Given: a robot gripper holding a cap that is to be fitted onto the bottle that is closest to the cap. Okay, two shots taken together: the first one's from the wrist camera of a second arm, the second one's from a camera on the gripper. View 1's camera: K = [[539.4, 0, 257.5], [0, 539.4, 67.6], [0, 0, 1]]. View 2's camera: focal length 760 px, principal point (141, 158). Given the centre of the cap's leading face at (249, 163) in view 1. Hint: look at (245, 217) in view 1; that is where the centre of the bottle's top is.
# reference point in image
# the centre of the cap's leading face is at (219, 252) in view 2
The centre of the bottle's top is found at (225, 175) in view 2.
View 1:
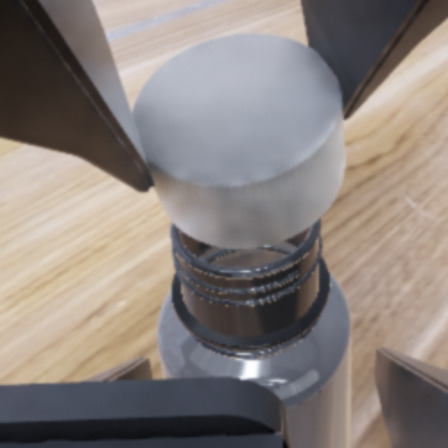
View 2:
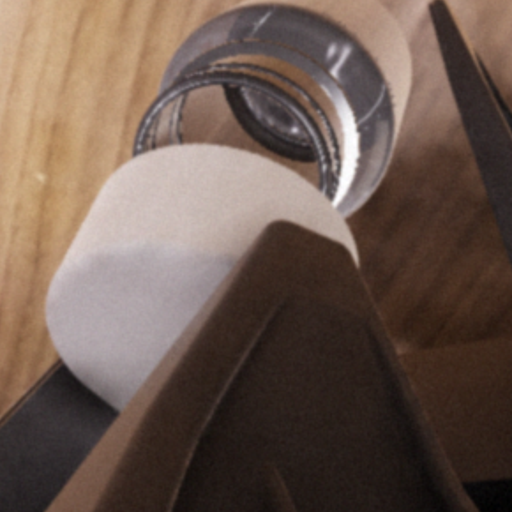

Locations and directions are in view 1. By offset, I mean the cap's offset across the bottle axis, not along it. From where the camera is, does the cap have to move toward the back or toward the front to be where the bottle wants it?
back

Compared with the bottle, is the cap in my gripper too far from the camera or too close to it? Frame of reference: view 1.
It's too close to the camera.

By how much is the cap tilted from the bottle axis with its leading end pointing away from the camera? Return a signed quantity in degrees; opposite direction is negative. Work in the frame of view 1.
17.9

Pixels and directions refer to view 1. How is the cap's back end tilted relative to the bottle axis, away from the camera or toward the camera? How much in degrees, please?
Toward, 17.9 degrees
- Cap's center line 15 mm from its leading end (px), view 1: (237, 110)
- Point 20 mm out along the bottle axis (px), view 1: (238, 138)
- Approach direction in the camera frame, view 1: [0.06, 0.92, 0.39]
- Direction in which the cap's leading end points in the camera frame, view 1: [0.13, 0.74, 0.65]
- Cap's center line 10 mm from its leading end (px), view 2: (202, 305)
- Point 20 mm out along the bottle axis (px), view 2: (184, 223)
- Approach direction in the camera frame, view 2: [0.38, -0.31, 0.87]
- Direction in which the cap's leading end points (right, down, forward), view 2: [0.30, -0.60, 0.74]
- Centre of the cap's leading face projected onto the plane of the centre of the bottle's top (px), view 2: (251, 205)
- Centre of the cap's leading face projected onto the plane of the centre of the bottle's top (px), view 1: (255, 235)
